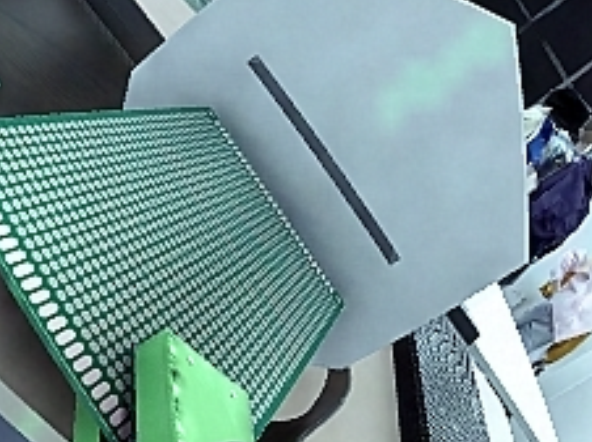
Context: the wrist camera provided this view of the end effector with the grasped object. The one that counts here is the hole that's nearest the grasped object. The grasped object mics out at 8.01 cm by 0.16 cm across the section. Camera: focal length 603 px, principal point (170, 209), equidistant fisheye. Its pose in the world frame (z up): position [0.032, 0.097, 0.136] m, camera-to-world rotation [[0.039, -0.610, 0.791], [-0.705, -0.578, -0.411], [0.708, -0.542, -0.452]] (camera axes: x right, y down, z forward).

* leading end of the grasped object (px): (276, 205)
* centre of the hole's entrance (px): (325, 159)
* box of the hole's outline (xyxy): [246, 54, 401, 265]
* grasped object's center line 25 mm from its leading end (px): (250, 219)
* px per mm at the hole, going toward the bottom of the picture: 3.0
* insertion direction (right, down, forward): [0.40, -0.22, 0.89]
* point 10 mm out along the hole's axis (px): (320, 164)
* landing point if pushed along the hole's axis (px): (280, 201)
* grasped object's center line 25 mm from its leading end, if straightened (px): (255, 223)

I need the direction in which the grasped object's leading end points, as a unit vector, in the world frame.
[0.81, -0.58, 0.02]

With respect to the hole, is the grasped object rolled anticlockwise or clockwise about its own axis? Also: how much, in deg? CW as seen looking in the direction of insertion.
1 degree anticlockwise

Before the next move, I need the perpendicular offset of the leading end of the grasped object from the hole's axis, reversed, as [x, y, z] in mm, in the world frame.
[1.3, 2.2, 21.0]

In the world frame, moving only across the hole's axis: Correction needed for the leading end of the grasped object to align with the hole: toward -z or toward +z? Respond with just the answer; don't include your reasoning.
+z

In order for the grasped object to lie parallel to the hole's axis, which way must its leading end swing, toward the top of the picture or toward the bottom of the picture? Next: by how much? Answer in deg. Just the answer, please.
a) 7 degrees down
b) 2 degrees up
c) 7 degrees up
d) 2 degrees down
b

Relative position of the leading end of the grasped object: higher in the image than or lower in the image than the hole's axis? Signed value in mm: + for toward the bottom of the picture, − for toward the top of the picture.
15.3

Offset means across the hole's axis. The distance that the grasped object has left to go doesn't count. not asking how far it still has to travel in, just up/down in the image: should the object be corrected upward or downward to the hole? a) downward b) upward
b
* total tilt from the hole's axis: 4 degrees
